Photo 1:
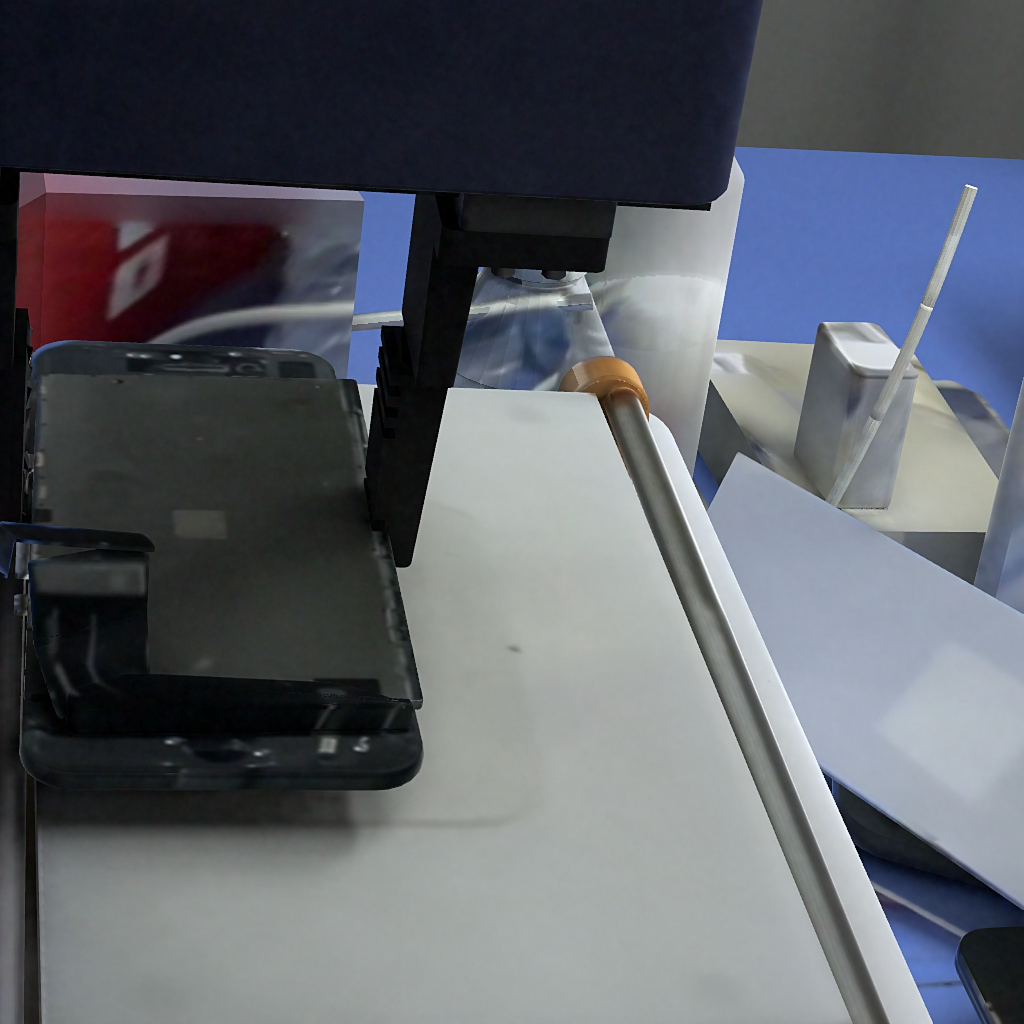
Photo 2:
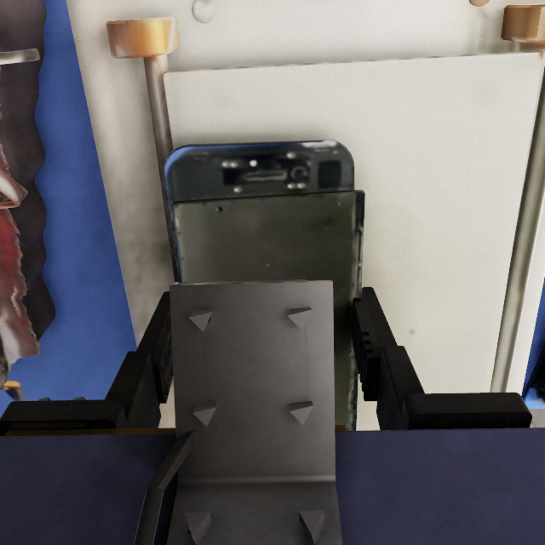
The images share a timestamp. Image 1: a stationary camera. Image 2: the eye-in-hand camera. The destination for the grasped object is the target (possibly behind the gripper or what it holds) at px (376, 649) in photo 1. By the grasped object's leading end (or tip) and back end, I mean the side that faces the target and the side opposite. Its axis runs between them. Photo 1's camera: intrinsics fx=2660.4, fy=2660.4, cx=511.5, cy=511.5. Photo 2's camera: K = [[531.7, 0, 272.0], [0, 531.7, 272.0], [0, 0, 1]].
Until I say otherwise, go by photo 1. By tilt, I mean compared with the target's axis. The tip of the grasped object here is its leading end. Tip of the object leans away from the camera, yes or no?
Yes
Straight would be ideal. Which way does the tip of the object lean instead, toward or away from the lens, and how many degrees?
Away from the lens, 1.5°
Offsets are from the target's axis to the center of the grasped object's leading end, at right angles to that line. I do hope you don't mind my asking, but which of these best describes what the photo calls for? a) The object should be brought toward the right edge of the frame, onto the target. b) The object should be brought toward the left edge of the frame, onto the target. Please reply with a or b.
a
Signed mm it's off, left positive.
30.3 mm
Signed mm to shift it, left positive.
-30.3 mm
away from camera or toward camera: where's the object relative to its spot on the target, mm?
away from camera, 8.6 mm
